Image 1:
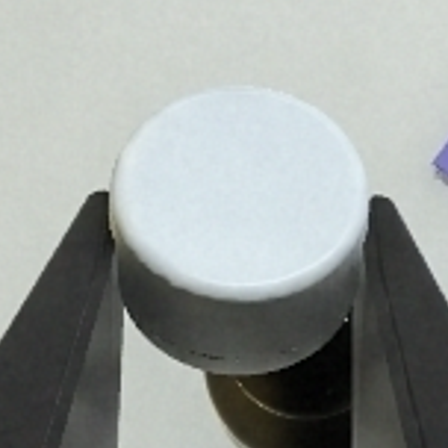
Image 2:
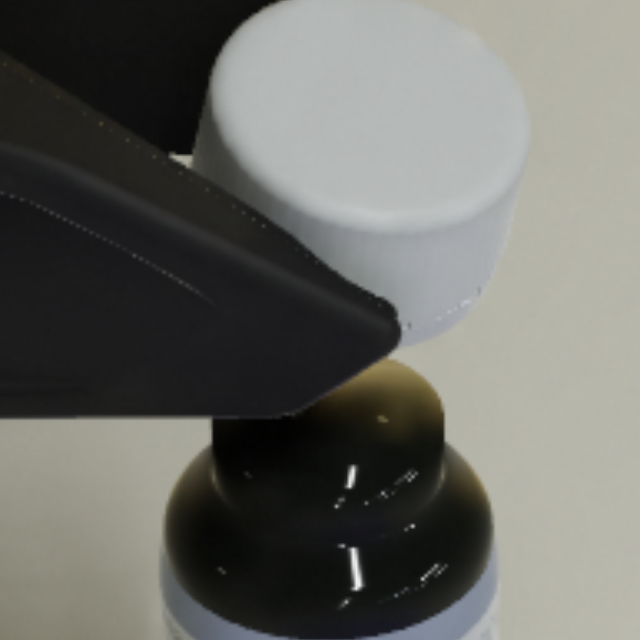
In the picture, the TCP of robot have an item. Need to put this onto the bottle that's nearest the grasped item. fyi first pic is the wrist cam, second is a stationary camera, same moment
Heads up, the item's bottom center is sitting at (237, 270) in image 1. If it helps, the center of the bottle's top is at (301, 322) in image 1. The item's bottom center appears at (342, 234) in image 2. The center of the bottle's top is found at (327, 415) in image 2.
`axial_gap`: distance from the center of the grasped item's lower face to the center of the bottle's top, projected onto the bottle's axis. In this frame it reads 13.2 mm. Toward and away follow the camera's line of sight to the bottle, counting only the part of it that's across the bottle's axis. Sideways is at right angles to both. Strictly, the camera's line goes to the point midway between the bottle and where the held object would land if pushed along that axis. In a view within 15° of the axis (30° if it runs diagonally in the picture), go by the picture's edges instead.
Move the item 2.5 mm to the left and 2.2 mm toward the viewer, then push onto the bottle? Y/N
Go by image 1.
No. That move goes the wrong way. Tilt the item's tail end 16° to the left and 4° toward the viewer, pivoting on its bottom. Move the item 2.5 mm to the right and 2.2 mm toward the viewer. Then guide it straight on.
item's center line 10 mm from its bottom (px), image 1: (238, 208)
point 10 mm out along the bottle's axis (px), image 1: (281, 287)
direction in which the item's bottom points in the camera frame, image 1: [0.02, 0.54, 0.84]
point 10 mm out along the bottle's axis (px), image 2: (325, 299)
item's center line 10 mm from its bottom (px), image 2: (366, 136)
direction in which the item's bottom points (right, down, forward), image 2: [-0.28, 0.59, 0.76]
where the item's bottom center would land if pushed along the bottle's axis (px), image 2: (344, 388)
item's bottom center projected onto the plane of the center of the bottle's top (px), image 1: (266, 317)
